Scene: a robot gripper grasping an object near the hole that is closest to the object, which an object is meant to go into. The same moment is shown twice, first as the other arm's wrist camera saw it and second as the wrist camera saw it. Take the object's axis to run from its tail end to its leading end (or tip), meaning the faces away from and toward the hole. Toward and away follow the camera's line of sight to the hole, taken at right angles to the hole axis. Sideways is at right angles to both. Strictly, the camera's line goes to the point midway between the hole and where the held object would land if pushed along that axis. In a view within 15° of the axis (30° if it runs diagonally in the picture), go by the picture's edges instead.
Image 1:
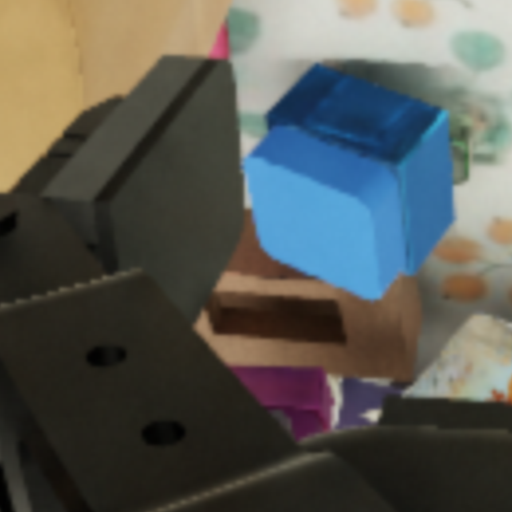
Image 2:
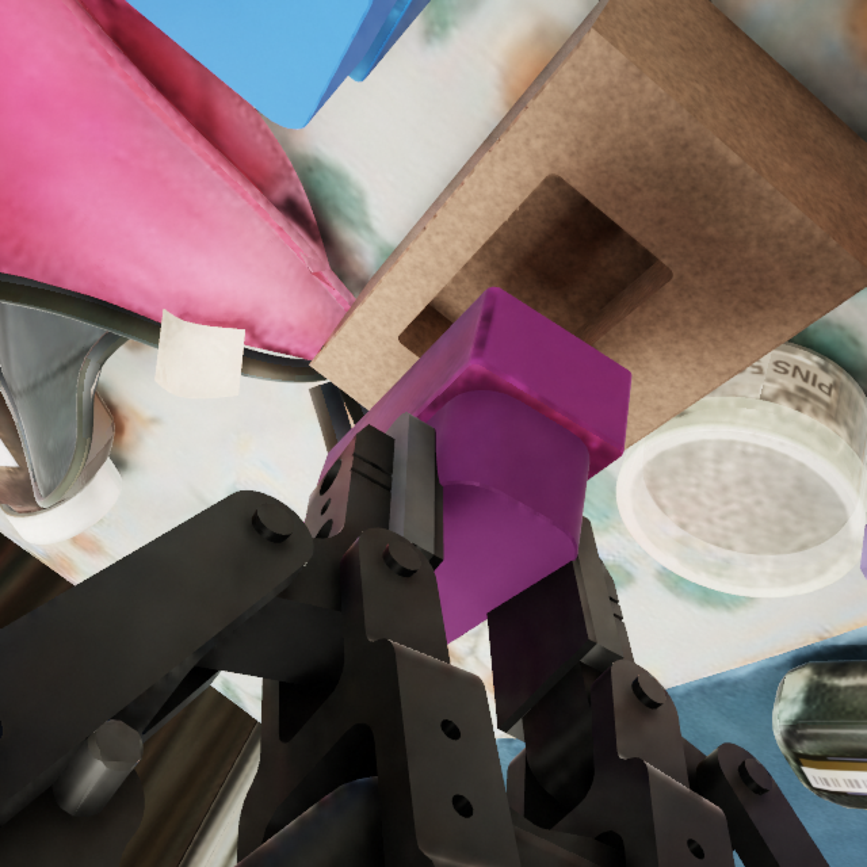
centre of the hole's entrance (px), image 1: (273, 317)
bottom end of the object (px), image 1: (257, 381)
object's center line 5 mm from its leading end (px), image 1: (256, 391)
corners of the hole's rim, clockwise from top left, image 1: (198, 288), (337, 299), (347, 345), (213, 333)
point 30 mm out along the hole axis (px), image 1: (259, 370)
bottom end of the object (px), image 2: (467, 418)
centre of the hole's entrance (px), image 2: (523, 309)
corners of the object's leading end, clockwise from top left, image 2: (492, 281), (636, 374), (447, 523), (324, 456)
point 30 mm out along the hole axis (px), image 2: (475, 399)
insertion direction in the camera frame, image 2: [0.37, -0.67, 0.65]
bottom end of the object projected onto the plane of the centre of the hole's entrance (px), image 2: (524, 310)
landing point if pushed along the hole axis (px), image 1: (274, 318)

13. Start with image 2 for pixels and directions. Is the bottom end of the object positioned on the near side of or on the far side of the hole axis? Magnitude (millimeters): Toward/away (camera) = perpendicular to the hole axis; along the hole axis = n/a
0 mm

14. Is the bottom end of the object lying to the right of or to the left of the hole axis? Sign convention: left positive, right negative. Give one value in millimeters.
0

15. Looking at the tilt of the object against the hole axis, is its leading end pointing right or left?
left

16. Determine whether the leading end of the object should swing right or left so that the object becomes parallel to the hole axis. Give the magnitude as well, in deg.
right, 10.7 degrees

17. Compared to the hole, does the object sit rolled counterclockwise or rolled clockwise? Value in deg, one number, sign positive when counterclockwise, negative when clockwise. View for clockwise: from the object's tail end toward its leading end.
-0.5

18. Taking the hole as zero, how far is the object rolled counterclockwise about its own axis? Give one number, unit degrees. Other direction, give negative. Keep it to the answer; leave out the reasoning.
-0.5

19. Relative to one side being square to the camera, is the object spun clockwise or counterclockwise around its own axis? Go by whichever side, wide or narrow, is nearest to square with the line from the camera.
clockwise
